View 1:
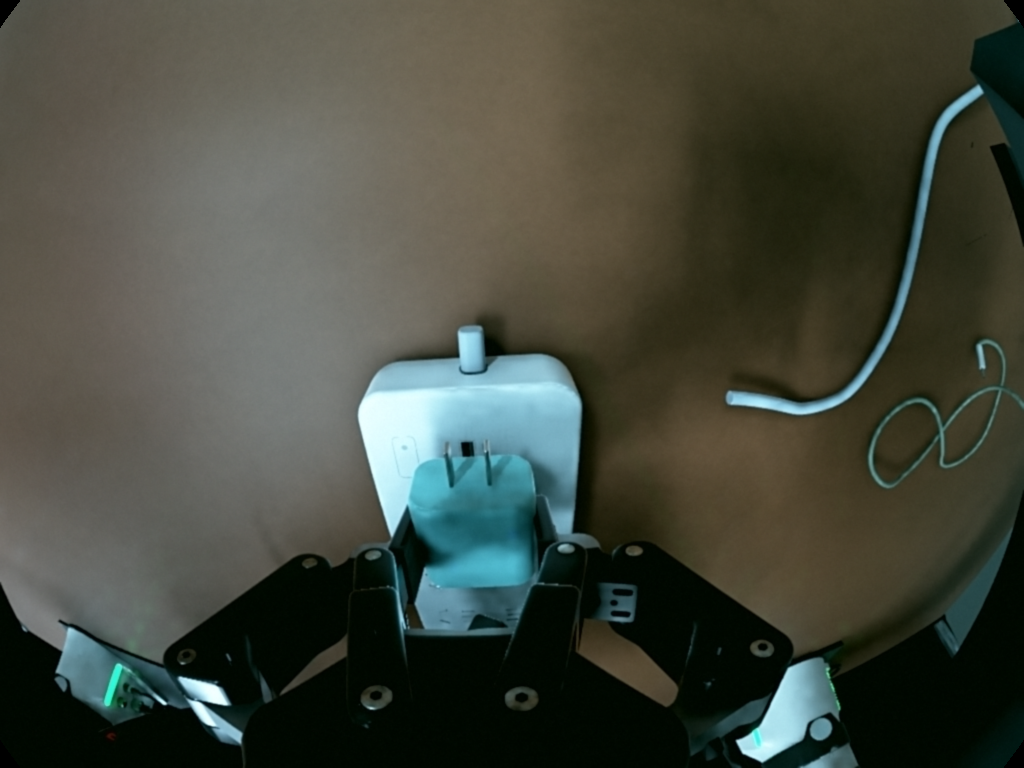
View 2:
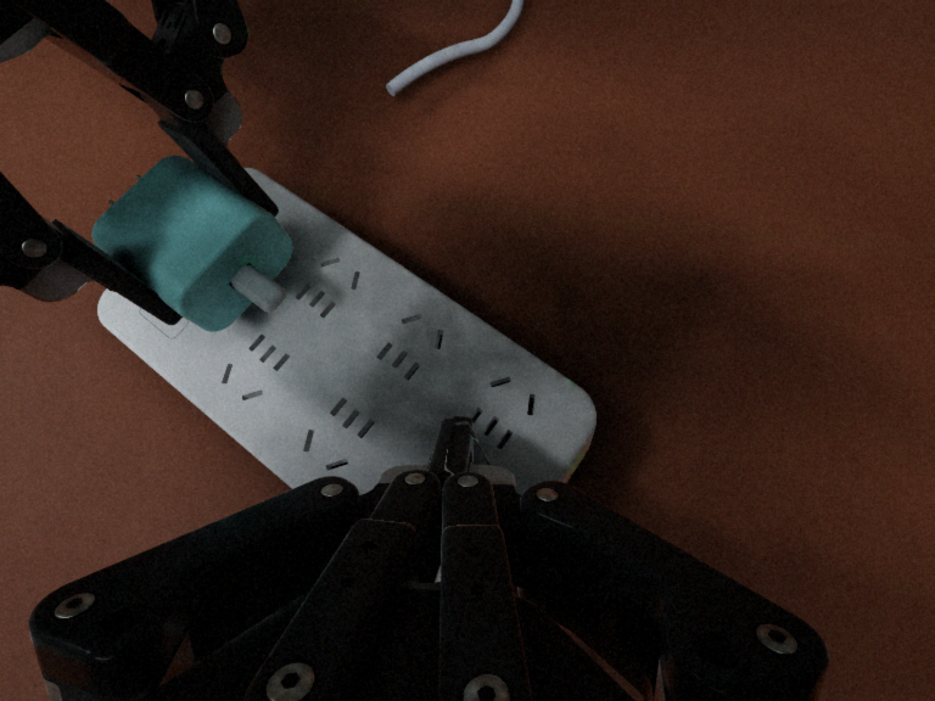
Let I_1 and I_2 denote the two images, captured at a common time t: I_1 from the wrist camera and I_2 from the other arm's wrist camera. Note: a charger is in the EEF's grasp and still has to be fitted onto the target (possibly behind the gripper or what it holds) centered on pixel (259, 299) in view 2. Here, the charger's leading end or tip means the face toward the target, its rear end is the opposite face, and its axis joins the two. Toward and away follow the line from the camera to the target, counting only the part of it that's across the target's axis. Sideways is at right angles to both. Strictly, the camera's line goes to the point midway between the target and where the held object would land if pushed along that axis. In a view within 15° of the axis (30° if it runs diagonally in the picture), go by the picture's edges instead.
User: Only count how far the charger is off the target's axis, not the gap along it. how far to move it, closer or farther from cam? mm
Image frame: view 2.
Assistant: closer, 13.9 mm
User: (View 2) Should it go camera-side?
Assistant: Yes.
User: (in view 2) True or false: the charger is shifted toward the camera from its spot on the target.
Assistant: False
